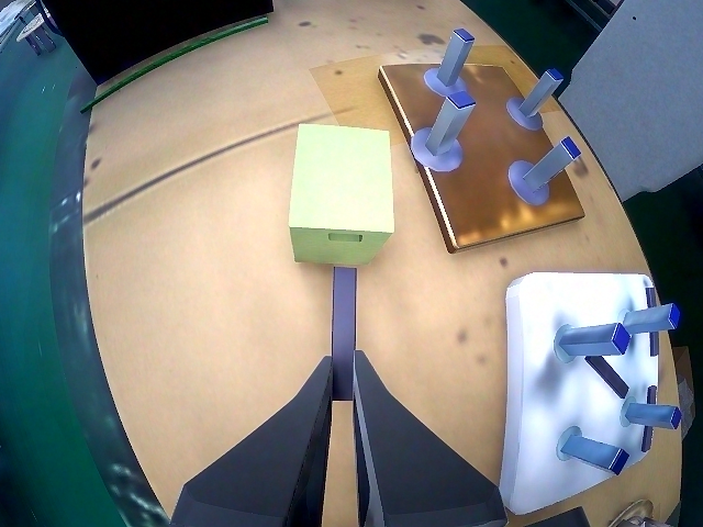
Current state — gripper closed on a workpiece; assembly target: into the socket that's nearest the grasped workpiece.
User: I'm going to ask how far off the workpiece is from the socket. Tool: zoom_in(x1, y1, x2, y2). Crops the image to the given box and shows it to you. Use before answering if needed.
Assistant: zoom_in(260, 210, 440, 390)
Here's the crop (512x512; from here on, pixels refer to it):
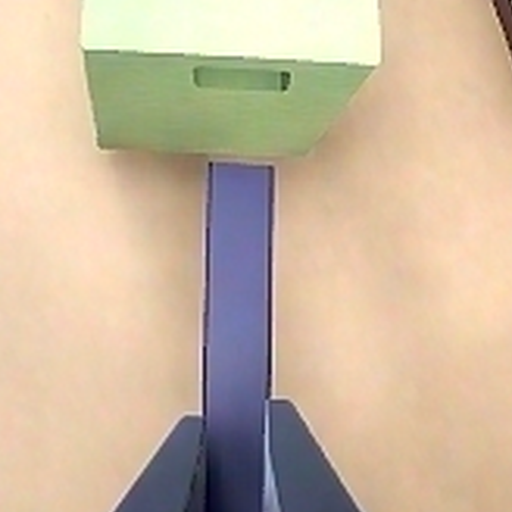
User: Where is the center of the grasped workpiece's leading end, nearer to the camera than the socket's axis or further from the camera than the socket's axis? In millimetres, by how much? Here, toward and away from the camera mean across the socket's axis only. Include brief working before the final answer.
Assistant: Leading end at [242, 163], socket at [241, 79]
Gap along the axis ≈ 10.4 mm
Pushed straight in, it lands at [243, 92]
Its miss has a component of 12.3 px further from the camera
Scale that way ≈ 2.28 px/mm
Offset = 12.3 / 2.28 = 5.4 mm
Final answer: 5.4 mm further
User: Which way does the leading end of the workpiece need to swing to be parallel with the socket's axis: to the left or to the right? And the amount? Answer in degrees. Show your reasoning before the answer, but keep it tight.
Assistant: Leading end at [242, 163]
30 mm back along its center line: [236, 380]
If it were straight, that would be at [239, 380]
The difference has a component of 2.2 px to the left
At about 7.46 px/mm, that's 2.2 / 7.46 = 0.3 mm
Its back end leans asin(0.3 / 30) = 1° that way, so its leading end points to the right
Final answer: 1 deg left
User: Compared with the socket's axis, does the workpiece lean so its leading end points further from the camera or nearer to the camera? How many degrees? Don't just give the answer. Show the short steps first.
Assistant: If it were straight, the workpiece would be seen about 77° from end-on
It's seen about 76° from end-on
Its back end leans 77 - 76 = 1° nearer to the camera, so its leading end points further from the camera
Final answer: 1 deg further
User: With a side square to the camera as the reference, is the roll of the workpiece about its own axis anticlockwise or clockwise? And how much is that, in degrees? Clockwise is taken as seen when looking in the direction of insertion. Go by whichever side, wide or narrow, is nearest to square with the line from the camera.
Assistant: 6 deg clockwise
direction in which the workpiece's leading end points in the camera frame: [0.02, -0.97, 0.25]
